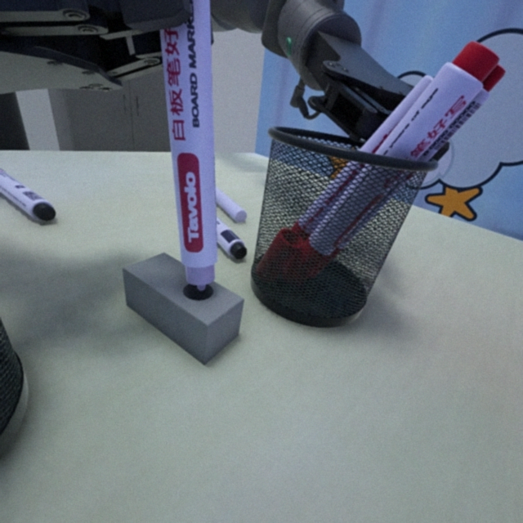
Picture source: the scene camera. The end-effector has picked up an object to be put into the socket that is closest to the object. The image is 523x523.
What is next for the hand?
Tilt the object's back end 6° right and 7° toward the camera, pivoting on its bottom. Move the object 2 mm left and 1 mm away from the camera. Then guide it straight in.

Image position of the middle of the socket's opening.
[198, 290]

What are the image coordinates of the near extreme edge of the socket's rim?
[197, 300]

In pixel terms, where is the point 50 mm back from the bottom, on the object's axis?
[195, 188]

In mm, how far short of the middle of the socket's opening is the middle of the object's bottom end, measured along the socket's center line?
1 mm

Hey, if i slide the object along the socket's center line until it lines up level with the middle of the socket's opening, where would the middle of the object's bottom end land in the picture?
[201, 292]

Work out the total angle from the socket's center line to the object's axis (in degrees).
9°
